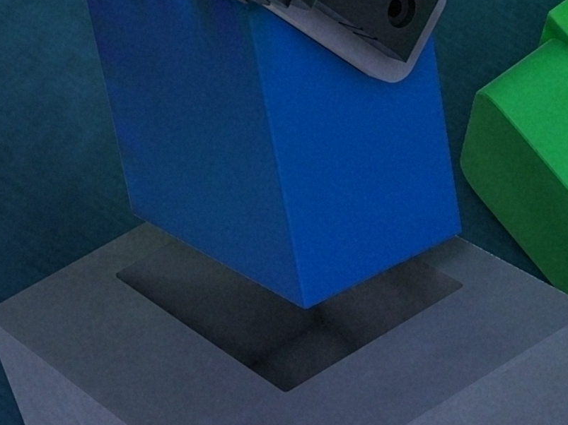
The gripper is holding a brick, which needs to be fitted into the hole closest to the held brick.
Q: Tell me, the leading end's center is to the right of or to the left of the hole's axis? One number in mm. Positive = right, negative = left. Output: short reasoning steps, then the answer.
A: Leading end at (291, 223), hole at (281, 279)
Gap along the axis ≈ 10.0 mm
Pushed straight in, it lands at (303, 264)
Its miss has a component of 25.7 px right
Scale that way ≈ 4.94 px/mm
Offset = 25.7 / 4.94 = 5.2 mm
Answer: 5.2

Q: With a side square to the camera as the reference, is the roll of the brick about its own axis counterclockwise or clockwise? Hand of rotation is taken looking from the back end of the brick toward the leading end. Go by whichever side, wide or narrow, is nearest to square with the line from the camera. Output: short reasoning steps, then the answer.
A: Across its leading end, its midline runs from (213, 260) to (367, 188)
Square to the camera, that would run from (198, 241) to (385, 206)
So it's rolled about 30° counterclockwise
Answer: counterclockwise

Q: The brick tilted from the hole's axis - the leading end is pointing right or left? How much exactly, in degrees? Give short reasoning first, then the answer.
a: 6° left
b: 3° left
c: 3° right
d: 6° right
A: Leading end at (291, 223)
30 mm back along its center line: (266, 89)
If it were straight, that would be at (253, 96)
The difference has a component of 14.6 px right
At about 5.12 px/mm, that's 14.6 / 5.12 = 2.9 mm
Its back end leans asin(2.9 / 30) = 6° that way, so its leading end points left
Answer: a

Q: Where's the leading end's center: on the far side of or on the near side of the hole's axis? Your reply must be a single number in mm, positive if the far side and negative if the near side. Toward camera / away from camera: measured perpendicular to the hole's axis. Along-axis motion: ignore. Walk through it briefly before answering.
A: Leading end at (291, 223), hole at (281, 279)
Gap along the axis ≈ 10.0 mm
Pushed straight in, it lands at (303, 264)
Its miss has a component of 8.1 px to the far side
Scale that way ≈ 2.53 px/mm
Offset = 8.1 / 2.53 = 3.2 mm
Answer: 3.2

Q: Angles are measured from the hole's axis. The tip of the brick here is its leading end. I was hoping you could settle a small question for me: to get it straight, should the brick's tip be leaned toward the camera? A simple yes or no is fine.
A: No

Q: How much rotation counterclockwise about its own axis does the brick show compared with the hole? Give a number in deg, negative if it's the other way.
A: 2

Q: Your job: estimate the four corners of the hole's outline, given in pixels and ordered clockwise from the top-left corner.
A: (111, 274), (278, 181), (465, 285), (285, 393)

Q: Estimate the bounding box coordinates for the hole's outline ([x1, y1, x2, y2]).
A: [111, 181, 465, 393]

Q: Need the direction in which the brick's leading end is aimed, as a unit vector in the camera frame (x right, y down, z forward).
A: [0.18, 0.89, 0.43]

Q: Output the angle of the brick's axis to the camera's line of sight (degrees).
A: 63°
